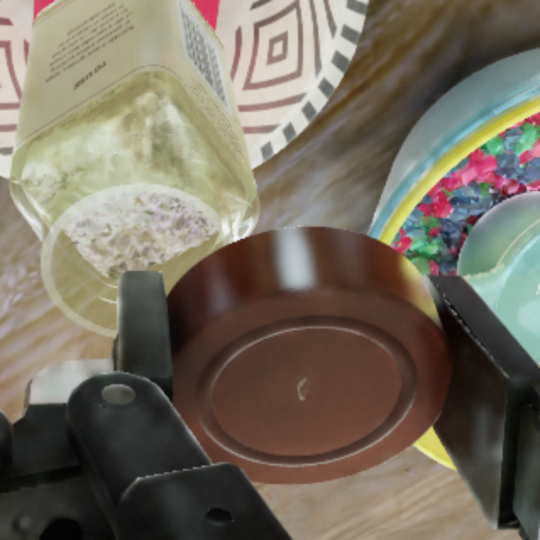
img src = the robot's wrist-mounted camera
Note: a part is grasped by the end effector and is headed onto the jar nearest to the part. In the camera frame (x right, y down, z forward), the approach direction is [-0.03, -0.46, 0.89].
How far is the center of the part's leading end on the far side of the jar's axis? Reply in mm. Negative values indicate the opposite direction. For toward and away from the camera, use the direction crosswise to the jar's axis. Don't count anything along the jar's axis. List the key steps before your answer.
Leading end at x=293, y=331, jar at x=138, y=265
Gap along the axis ≈ 34.0 mm
Pushed straight on, it lands at x=263, y=207
Its miss has a component of 41.3 px to the near side
Scale that way ≈ 4.17 px/mm
Offset = 41.3 / 4.17 = 9.9 mm
Answer: -9.9
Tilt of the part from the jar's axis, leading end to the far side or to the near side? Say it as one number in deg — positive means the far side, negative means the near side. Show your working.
Leading end at x=293, y=331
10 mm back along its center line: x=303, y=382
If it were straight, that would be at x=304, y=378
The difference has a component of 4.4 px to the far side
At about 4.85 px/mm, that's 4.4 / 4.85 = 0.9 mm
Its rear end leans asin(0.9 / 10) = 5° that way, so its leading end points to the near side
Answer: -5
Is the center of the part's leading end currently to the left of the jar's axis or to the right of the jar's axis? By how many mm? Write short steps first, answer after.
Leading end at x=293, y=331, jar at x=138, y=265
Gap along the axis ≈ 34.0 mm
Pushed straight on, it lands at x=263, y=207
Its miss has a component of 131.2 px right
Scale that way ≈ 5.18 px/mm
Offset = 131.2 / 5.18 = 25.3 mm
Answer: right, 25.3 mm
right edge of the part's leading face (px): x=435, y=316
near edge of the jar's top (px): x=124, y=184
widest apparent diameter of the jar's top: 196 px
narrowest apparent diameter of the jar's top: 156 px
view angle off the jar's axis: 39°
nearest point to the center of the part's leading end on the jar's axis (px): x=144, y=396
